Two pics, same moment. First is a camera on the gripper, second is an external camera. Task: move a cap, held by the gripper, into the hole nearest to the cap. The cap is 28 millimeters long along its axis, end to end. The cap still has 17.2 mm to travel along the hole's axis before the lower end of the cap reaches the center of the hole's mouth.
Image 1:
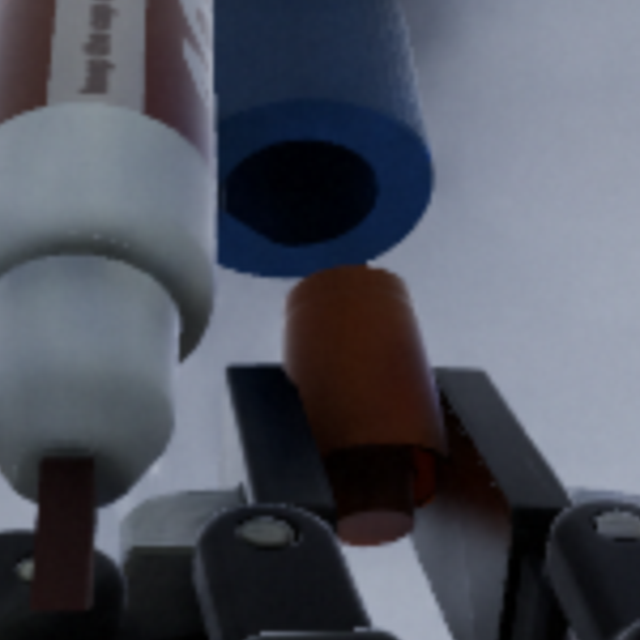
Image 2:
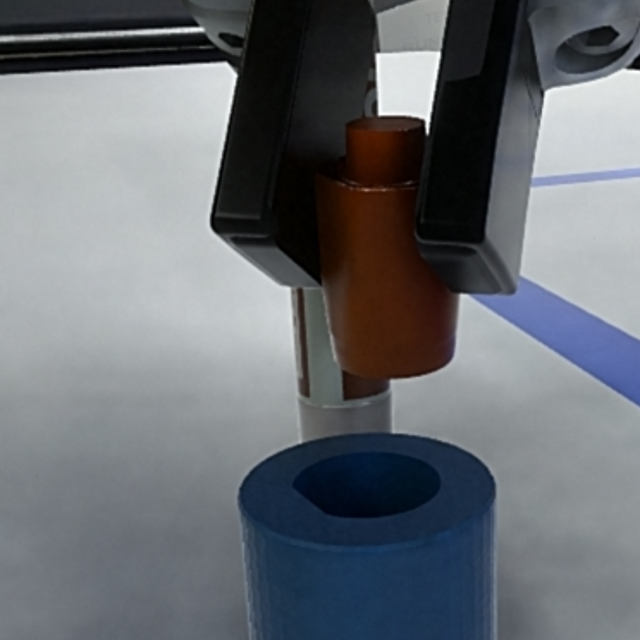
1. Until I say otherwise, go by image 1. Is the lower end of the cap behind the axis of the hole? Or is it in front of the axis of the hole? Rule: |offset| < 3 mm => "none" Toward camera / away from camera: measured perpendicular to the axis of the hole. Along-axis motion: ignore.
none
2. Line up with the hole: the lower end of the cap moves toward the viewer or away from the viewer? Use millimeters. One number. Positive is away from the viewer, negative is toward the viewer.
0.3
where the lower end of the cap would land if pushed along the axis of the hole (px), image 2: (398,482)
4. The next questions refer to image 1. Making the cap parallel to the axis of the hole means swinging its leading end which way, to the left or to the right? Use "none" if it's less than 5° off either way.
none
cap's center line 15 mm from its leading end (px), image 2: (389,236)
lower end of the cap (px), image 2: (394,354)
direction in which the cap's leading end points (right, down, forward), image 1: [-0.01, -0.84, 0.54]
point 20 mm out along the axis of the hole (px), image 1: (313,326)
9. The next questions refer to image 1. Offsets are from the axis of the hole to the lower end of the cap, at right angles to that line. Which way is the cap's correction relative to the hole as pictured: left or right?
Left
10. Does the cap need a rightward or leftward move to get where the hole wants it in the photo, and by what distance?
Leftward, 4.1 mm
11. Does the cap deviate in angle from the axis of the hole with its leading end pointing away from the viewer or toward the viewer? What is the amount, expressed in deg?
5° toward
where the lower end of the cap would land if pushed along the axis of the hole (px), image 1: (333,189)
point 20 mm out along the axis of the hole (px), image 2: (360,333)
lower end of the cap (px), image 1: (347,301)
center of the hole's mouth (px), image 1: (300,194)
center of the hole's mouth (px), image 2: (366,482)
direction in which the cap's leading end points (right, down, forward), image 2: [0.04, 0.92, 0.39]
